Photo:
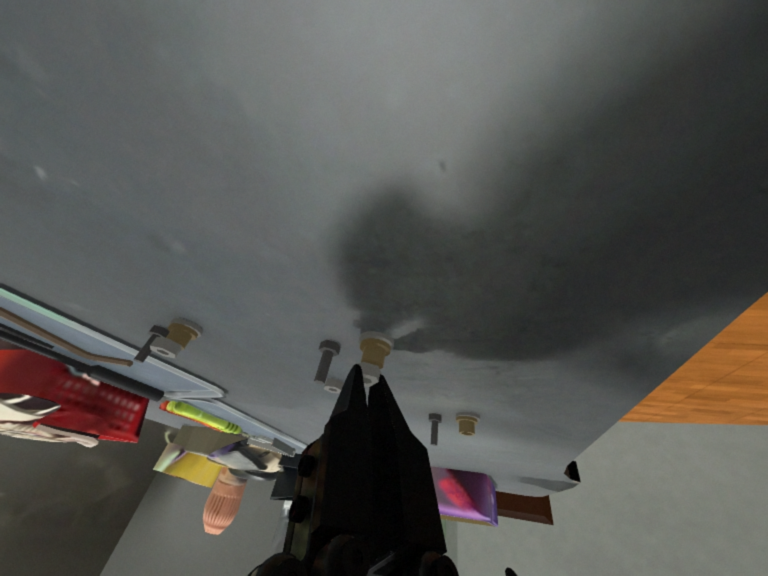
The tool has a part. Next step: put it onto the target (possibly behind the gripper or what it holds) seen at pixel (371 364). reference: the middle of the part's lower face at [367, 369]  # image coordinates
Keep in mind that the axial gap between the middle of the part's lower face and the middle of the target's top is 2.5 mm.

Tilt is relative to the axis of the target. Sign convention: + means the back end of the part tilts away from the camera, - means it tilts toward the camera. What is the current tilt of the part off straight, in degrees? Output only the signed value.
-5
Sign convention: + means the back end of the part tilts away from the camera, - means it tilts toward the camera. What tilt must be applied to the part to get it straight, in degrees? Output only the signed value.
+5
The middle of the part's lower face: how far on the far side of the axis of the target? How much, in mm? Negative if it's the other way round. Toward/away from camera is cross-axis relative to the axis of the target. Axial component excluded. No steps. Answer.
0
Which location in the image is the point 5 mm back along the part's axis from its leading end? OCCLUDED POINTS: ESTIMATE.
[365, 380]
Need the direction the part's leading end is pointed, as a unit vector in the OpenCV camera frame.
[0.14, -0.72, 0.68]
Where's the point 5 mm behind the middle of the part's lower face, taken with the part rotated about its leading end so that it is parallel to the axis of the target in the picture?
[364, 380]
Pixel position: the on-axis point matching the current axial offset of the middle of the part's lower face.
[370, 370]
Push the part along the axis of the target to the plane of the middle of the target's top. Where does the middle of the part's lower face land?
[368, 363]
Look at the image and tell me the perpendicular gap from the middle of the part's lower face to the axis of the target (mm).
2
